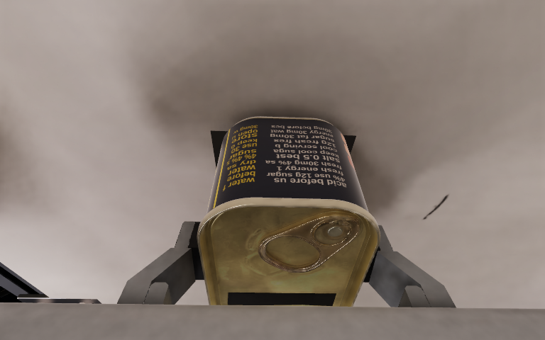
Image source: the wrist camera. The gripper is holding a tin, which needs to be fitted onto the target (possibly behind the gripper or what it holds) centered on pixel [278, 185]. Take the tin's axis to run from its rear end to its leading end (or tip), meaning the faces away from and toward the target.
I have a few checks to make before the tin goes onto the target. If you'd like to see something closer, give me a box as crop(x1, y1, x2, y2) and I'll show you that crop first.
crop(140, 60, 420, 340)
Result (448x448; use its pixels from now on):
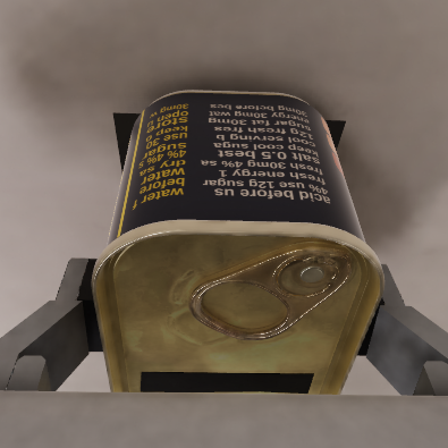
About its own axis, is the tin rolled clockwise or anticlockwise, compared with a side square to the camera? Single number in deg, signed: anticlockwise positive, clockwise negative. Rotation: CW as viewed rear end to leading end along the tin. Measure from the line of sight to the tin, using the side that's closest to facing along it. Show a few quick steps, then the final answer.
Across its leading end, its midline runs from (142, 218) to (304, 221)
Square to the camera, that would run from (142, 222) to (305, 217)
So it's rolled about 4° clockwise
Answer: -4
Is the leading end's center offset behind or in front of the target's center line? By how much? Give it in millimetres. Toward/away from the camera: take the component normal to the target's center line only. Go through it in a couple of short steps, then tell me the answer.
Leading end at (223, 220), target at (222, 200)
Gap along the axis ≈ 7.0 mm
Pushed straight on, it lands at (223, 201)
Its miss has a component of 1.4 px away from the viewer
Scale that way ≈ 1.98 px/mm
Offset = 1.4 / 1.98 = 0.7 mm
Answer: behind, 0.7 mm
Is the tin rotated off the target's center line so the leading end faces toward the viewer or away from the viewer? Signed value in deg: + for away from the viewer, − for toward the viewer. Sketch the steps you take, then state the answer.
If it were straight, the tin would be seen about 54° from end-on
It's seen about 46° from end-on
Its rear end leans 54 - 46 = 8° toward the viewer, so its leading end points away from the viewer
Answer: 8
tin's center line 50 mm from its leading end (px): (228, 376)
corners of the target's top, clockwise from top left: (112, 111), (347, 119), (300, 263), (131, 258)
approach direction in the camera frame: [0.00, -0.76, 0.65]
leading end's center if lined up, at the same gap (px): (222, 218)
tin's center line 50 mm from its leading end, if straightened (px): (226, 388)
